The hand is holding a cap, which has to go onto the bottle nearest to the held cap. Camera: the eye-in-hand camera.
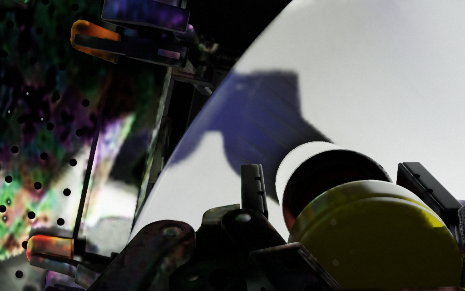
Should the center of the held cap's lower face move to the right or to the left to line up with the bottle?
right
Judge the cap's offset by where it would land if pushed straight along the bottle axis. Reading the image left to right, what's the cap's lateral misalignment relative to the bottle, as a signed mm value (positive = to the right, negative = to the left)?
-7.9 mm
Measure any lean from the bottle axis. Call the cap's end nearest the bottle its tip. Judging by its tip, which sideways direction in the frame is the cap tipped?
Left
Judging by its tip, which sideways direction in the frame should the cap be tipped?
Right
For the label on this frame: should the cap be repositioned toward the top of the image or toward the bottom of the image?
Bottom
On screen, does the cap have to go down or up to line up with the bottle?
Down
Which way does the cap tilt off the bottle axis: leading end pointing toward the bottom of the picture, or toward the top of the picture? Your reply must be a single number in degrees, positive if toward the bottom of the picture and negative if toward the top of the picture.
-16
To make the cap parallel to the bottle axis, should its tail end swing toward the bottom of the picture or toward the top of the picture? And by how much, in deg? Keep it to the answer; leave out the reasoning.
16 degrees up
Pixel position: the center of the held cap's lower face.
(362, 249)
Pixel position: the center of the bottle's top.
(350, 218)
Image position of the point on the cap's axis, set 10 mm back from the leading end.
(372, 271)
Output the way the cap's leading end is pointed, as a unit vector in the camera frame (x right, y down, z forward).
[0.00, -0.32, 0.95]
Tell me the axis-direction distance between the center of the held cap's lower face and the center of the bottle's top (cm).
5.76
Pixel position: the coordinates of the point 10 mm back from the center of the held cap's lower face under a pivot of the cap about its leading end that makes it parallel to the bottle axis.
(371, 261)
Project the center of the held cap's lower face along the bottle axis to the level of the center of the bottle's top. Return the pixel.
(329, 209)
